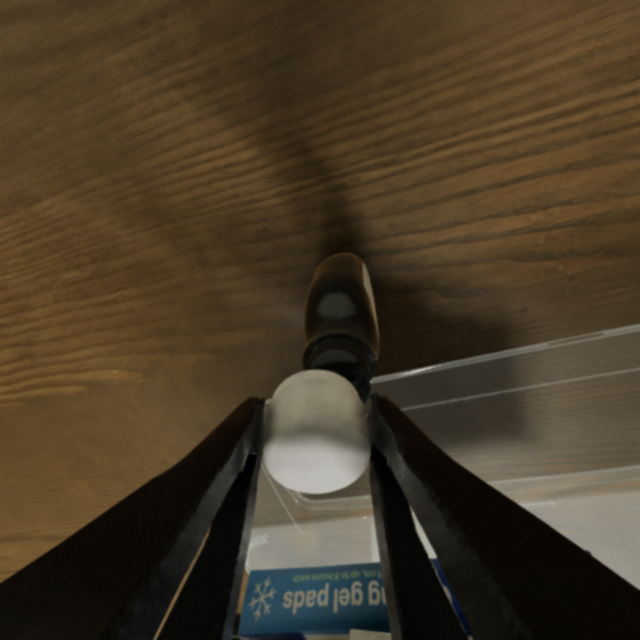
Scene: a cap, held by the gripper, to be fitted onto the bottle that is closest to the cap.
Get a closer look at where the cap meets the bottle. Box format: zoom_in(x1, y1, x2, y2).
zoom_in(240, 300, 440, 500)
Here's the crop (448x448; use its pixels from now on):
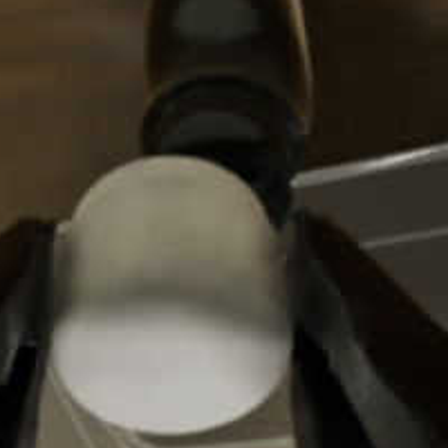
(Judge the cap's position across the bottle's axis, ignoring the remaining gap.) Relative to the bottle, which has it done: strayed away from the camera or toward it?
away
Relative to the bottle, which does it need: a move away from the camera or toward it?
toward
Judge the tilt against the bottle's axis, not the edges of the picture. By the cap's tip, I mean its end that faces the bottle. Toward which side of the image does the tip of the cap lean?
Left
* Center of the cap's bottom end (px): (169, 237)
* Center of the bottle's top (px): (215, 197)
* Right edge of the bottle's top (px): (291, 209)
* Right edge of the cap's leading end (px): (267, 244)
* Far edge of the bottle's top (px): (205, 255)
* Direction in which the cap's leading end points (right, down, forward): [-0.03, -0.42, 0.91]
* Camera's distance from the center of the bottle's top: 11.2 cm
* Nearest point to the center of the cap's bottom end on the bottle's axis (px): (210, 240)
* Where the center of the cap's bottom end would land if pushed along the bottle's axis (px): (178, 194)
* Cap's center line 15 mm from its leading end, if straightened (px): (154, 317)
